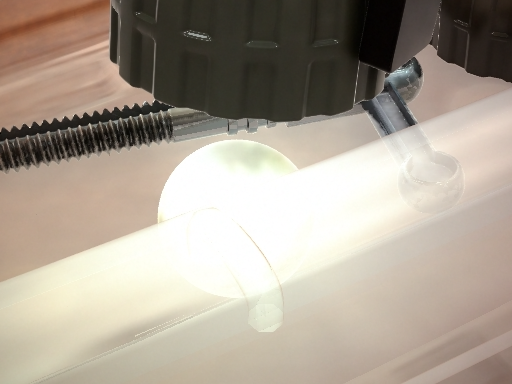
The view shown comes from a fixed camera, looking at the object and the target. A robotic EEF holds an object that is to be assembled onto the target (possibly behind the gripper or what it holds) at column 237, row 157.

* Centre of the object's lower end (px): [249, 61]
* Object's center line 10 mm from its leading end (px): [253, 18]
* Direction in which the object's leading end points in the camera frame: [-0.08, 0.86, 0.50]
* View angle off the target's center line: 51°
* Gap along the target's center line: 19 mm
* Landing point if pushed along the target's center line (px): [249, 132]
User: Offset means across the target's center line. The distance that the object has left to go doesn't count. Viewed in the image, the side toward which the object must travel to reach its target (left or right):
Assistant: Left
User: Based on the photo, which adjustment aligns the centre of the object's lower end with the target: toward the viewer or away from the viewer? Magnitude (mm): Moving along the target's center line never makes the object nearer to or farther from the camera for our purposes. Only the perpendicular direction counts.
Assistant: 9 mm toward
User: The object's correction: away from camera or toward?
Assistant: Toward the camera.
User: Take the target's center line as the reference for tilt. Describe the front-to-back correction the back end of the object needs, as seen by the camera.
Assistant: Leaning toward the camera
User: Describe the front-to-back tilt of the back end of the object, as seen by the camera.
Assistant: Leaning away from the camera
